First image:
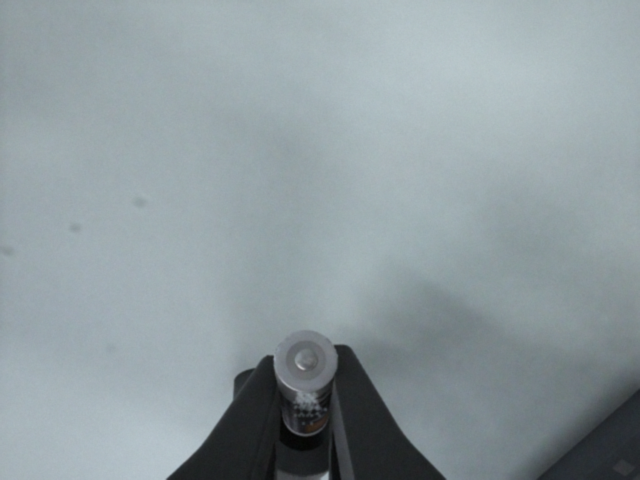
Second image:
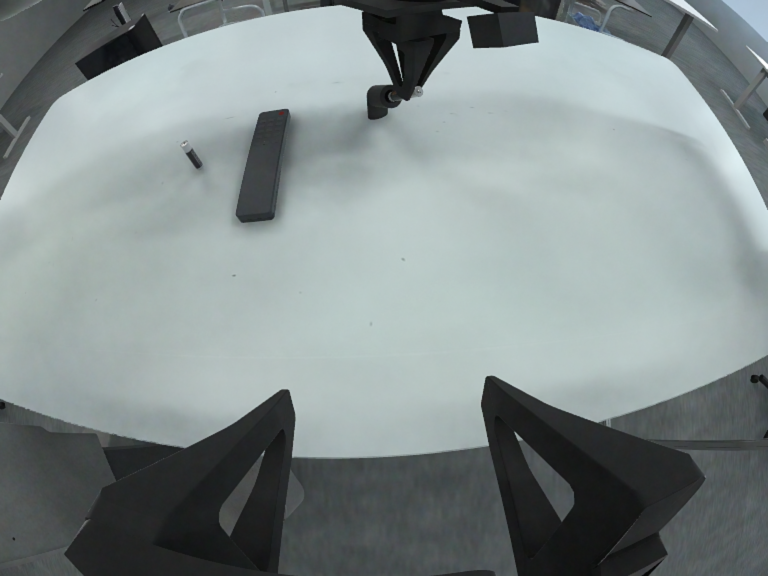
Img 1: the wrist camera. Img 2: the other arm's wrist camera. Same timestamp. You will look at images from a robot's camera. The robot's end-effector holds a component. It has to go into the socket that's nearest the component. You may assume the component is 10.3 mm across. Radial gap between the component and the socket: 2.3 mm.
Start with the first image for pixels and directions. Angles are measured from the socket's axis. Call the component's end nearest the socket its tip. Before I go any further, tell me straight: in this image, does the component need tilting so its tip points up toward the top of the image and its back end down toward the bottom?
No

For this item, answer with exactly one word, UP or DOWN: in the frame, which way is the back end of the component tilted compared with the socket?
DOWN

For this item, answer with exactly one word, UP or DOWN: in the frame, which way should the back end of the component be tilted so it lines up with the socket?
UP

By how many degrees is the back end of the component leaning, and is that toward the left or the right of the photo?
11.3°, toward the left.
